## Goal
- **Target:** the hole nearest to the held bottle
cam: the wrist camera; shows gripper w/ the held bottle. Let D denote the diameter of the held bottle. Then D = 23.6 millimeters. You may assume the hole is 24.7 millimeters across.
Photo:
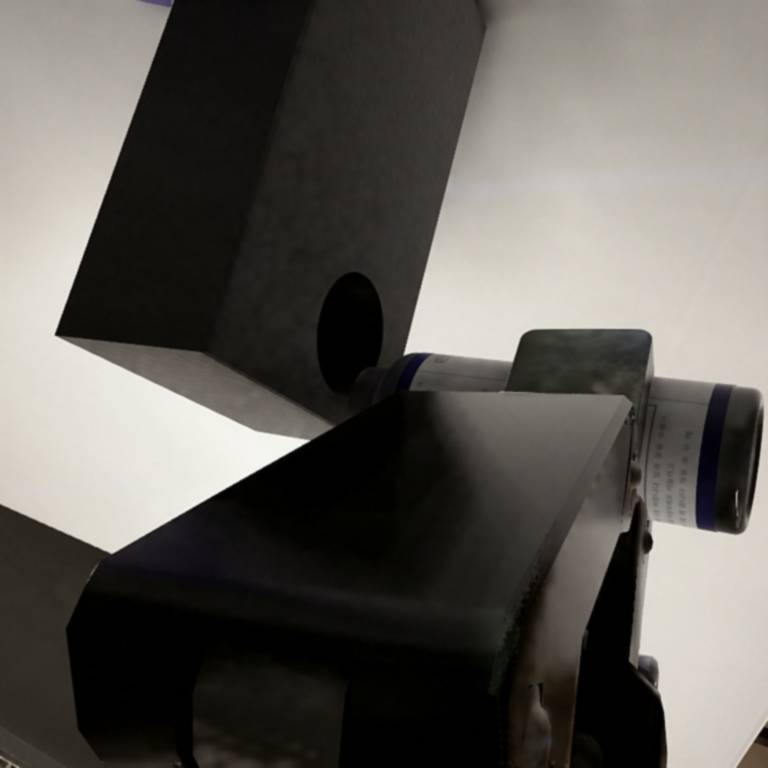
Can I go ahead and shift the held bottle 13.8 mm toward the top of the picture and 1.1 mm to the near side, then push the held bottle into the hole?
Yes. It's already straight, so go ahead.

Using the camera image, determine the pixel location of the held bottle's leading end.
[368, 407]

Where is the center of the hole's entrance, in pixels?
[352, 334]

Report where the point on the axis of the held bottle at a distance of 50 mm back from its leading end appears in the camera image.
[626, 443]

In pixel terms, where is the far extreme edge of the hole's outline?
[382, 340]

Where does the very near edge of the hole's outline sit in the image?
[317, 328]

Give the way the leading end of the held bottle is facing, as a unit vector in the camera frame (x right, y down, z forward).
[-0.88, -0.11, 0.47]

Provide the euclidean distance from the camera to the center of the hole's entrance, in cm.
16.6 cm

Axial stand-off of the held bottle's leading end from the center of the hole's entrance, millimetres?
4.8 mm

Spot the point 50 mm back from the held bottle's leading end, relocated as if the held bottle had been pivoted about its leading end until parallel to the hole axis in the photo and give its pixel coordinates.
[624, 442]

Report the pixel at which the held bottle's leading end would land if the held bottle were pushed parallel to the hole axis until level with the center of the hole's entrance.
[347, 404]
